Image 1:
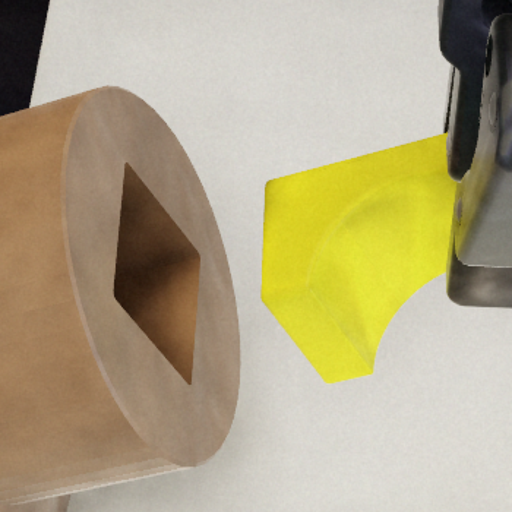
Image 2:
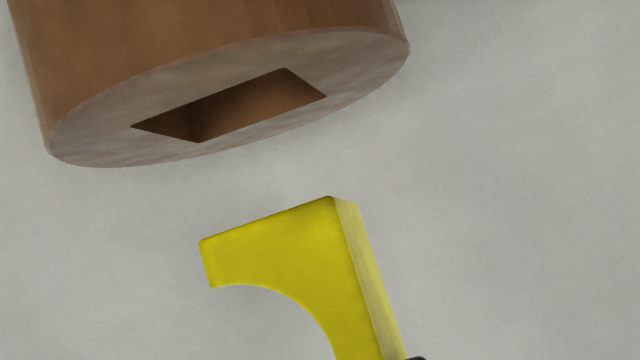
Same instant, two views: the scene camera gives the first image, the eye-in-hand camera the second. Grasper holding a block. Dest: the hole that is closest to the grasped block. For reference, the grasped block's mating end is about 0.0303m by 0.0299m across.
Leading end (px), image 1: (294, 283)
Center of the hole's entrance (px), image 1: (158, 274)
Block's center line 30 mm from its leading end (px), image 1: (440, 244)
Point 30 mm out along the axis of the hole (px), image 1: (301, 238)
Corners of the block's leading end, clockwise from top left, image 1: (263, 178), (327, 267), (324, 388), (257, 301)
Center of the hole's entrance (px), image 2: (236, 110)
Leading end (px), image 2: (282, 218)
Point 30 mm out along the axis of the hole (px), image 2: (277, 249)
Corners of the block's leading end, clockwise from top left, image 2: (194, 239), (330, 193), (356, 200), (243, 238)
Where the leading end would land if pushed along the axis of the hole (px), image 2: (252, 119)
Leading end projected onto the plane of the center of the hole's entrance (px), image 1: (185, 310)

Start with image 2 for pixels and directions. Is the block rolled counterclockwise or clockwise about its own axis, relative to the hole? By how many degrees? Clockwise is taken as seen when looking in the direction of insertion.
Clockwise, 1°

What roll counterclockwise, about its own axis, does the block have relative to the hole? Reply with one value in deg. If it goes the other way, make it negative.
-1

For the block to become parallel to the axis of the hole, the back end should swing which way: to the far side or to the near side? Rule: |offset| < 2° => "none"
none

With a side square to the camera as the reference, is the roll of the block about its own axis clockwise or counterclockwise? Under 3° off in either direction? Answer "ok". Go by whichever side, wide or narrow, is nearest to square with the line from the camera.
Counterclockwise

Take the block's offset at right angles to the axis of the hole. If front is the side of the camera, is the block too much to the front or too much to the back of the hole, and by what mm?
Too much to the back, 11.3 mm.

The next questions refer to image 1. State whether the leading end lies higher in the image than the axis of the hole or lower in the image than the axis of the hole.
Lower
